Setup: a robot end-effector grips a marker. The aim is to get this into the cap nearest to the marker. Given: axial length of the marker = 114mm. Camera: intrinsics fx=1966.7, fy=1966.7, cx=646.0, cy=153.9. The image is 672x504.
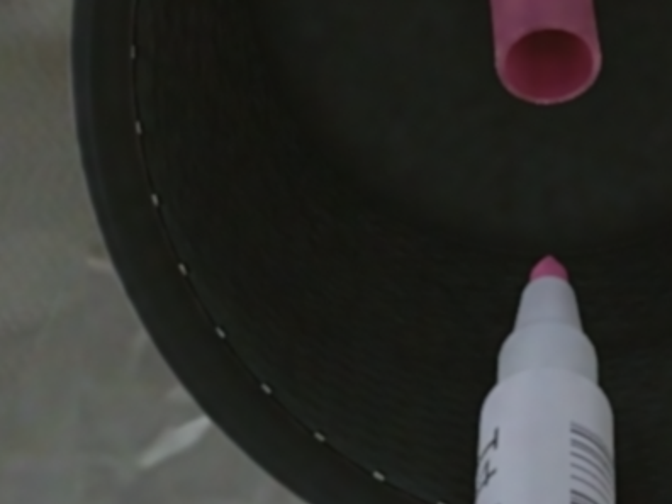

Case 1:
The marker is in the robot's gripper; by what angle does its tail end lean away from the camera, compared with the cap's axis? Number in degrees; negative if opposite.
-11
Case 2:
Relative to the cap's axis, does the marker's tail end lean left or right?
left
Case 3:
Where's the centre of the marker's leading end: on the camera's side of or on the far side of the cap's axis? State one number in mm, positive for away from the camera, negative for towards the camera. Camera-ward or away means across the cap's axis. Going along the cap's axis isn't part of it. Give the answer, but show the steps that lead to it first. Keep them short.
Leading end at (549, 259), cap at (549, 64)
Gap along the axis ≈ 27.5 mm
Pushed straight in, it lands at (530, 76)
Its miss has a component of 10.3 px away from the camera
Scale that way ≈ 7.54 px/mm
Offset = 10.3 / 7.54 = 1.4 mm
Answer: +1.4
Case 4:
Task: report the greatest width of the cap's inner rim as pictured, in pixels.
90 px
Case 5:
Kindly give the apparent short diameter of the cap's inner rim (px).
70 px
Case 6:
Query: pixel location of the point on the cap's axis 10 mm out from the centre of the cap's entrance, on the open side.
(556, 126)
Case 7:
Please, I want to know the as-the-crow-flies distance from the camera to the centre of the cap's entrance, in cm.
20.4 cm
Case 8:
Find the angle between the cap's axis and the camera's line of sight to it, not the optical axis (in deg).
38°
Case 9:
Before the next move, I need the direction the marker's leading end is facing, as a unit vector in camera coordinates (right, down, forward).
[-0.03, -0.50, 0.87]
